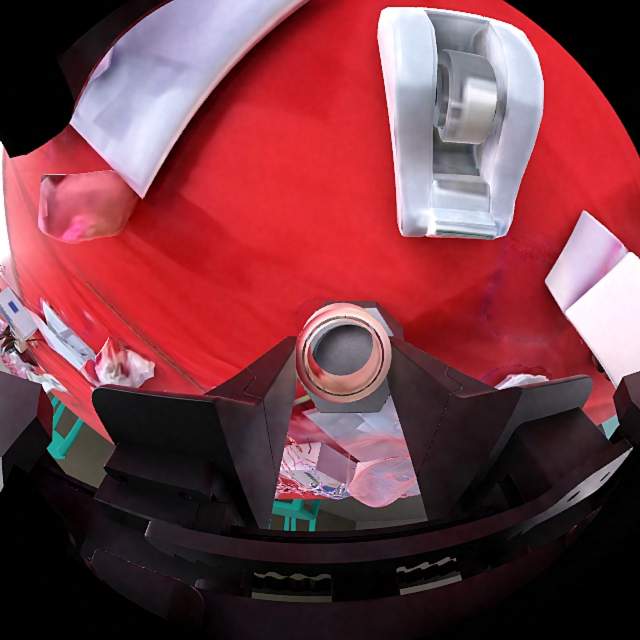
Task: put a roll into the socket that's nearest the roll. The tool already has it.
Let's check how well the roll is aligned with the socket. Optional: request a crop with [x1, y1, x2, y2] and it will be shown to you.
[270, 250, 490, 470]
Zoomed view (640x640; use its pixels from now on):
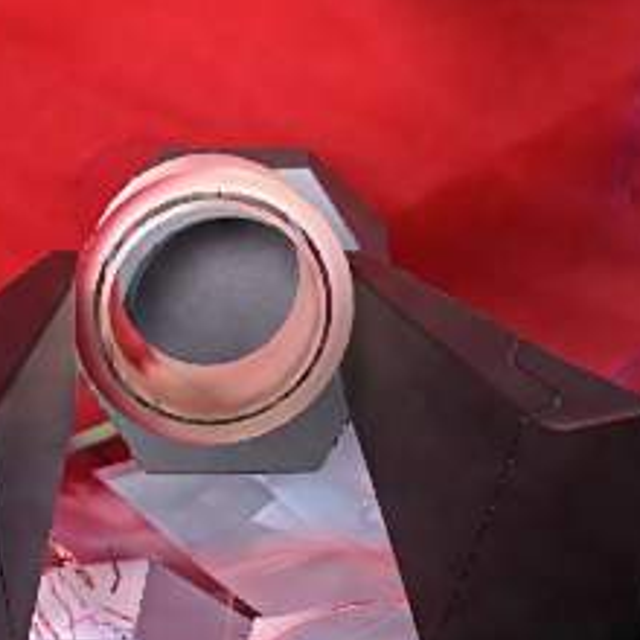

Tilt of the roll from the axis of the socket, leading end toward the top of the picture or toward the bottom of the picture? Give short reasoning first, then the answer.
Leading end at (209, 277)
10 mm back along its center line: (212, 296)
If it were straight, that would be at (202, 281)
The difference has a component of 14.8 px toward the bottom of the picture
At about 7.39 px/mm, that's 14.8 / 7.39 = 2.0 mm
Its rear end leans asin(2.0 / 10) = 12° that way, so its leading end points toward the top of the picture
So: up

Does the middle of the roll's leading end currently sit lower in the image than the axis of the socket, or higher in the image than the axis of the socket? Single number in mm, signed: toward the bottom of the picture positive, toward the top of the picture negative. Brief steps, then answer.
Leading end at (209, 277), socket at (227, 326)
Gap along the axis ≈ 18.4 mm
Pushed straight in, it lands at (219, 271)
Its miss has a component of 54.5 px toward the top of the picture
Scale that way ≈ 5.84 px/mm
Offset = 54.5 / 5.84 = 9.3 mm
So: -9.3

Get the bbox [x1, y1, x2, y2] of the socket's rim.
[120, 215, 335, 432]

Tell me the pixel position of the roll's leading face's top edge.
(210, 153)

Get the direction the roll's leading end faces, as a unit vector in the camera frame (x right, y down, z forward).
[0.04, -0.16, 0.99]
